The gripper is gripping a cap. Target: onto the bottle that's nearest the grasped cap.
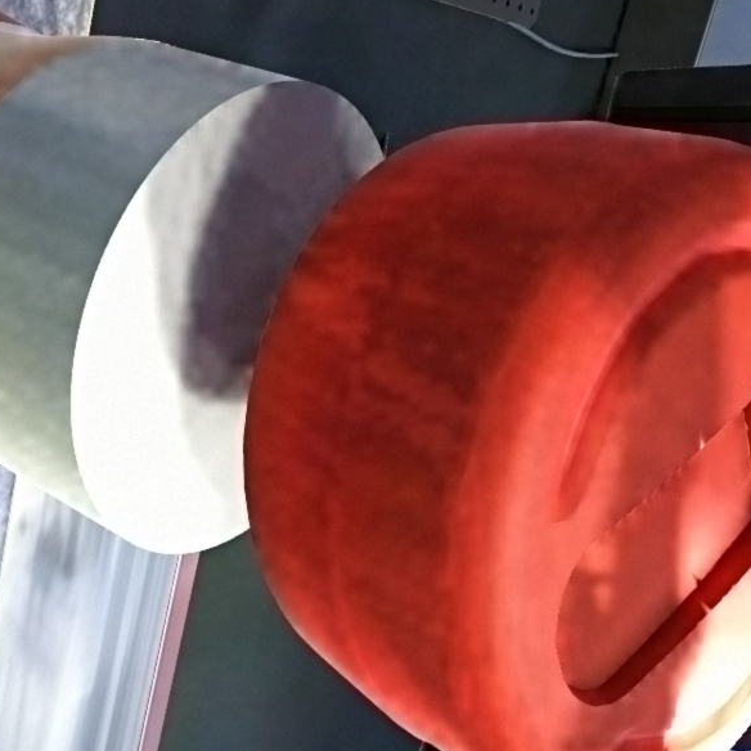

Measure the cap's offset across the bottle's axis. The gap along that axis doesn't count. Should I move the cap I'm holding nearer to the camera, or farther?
I should move it nearer.

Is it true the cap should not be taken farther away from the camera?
Yes

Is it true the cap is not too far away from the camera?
No

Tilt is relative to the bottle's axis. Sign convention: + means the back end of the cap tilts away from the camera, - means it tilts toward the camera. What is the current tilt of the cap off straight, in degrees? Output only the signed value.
-20

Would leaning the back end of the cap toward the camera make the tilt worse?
Yes

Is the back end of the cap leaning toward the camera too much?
Yes

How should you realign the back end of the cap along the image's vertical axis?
Tilt it down

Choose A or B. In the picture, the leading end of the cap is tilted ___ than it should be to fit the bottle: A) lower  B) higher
A
